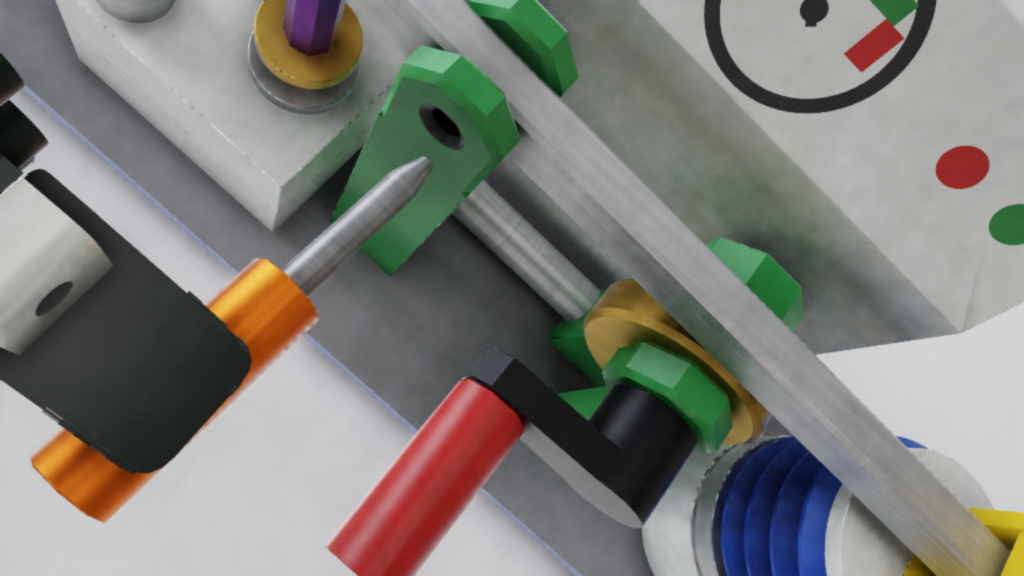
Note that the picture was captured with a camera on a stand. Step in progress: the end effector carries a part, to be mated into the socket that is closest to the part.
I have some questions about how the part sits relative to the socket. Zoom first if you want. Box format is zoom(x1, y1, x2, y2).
zoom(310, 50, 550, 290)
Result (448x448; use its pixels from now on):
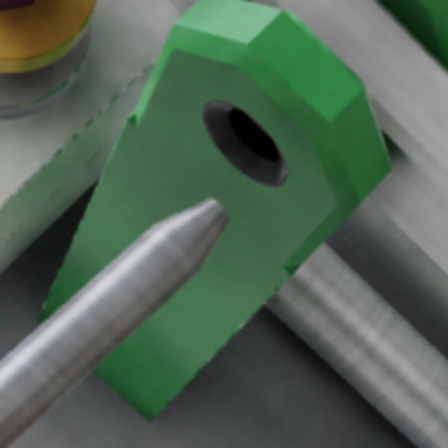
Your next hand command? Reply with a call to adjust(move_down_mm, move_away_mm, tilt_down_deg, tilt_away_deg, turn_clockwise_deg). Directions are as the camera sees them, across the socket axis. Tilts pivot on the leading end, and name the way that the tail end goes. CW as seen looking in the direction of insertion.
adjust(-2.6, 1.0, 3, 1, 0)
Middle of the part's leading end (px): (218,210)
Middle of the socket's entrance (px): (245,144)
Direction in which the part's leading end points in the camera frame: [0.63, -0.67, 0.39]
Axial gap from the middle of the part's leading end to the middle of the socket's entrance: 7.4 mm
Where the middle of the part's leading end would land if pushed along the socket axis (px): (267,160)
